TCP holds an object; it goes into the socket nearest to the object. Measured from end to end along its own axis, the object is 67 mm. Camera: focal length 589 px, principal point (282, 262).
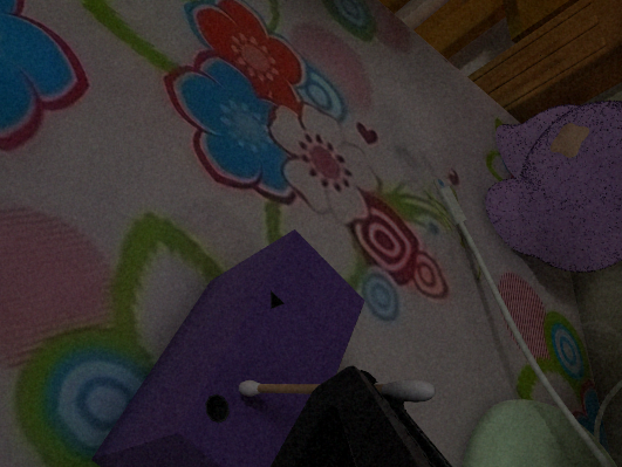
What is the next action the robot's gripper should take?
Swing the object's tail end 10 degrees toward the top of the picture and 9 degrees further from the camera, pivoting on its leading end. Shift the object 2.9 mm toward the bottom of the picture and 5.9 mm nearer to the camera. Then guide it straight in.
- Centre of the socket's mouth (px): (217, 408)
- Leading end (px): (241, 388)
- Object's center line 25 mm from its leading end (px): (295, 389)
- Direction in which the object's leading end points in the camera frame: [-0.56, 0.16, 0.81]
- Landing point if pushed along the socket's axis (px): (231, 391)
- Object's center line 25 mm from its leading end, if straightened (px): (302, 365)
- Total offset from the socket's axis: 6.6 mm
